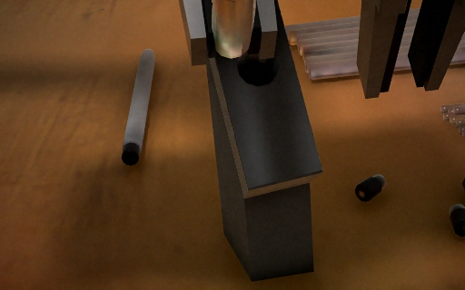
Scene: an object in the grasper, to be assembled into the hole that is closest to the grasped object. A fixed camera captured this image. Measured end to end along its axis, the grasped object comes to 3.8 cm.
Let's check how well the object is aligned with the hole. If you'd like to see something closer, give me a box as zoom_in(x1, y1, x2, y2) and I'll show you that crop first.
zoom_in(110, 0, 290, 180)
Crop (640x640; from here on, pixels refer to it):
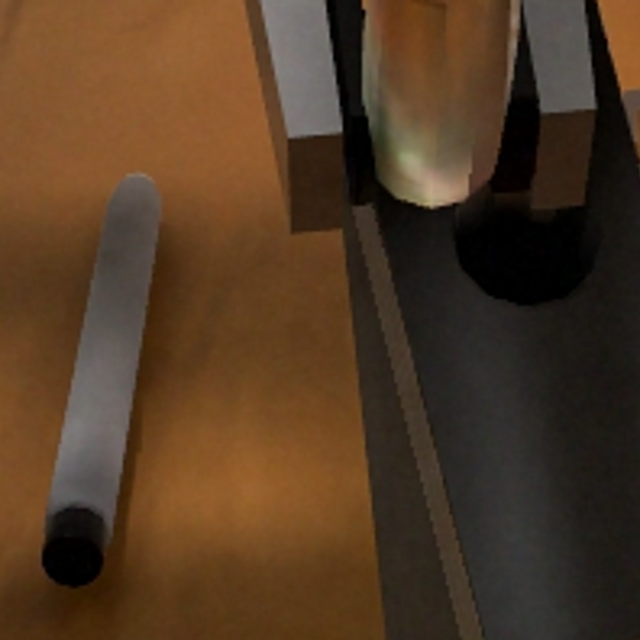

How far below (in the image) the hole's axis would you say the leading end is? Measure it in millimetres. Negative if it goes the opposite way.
-1.3

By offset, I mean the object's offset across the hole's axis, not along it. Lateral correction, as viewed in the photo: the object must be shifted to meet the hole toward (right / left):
Right

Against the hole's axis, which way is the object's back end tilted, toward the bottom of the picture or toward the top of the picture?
up
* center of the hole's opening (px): (527, 231)
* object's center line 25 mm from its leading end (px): (442, 15)
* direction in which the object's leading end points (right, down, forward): [-0.03, 0.25, 0.97]

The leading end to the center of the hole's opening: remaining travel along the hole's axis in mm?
Can't tell exactly when looking along the axis: about 10 to 37 mm. A side view would settle it.
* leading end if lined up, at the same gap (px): (541, 166)
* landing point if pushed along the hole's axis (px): (427, 215)
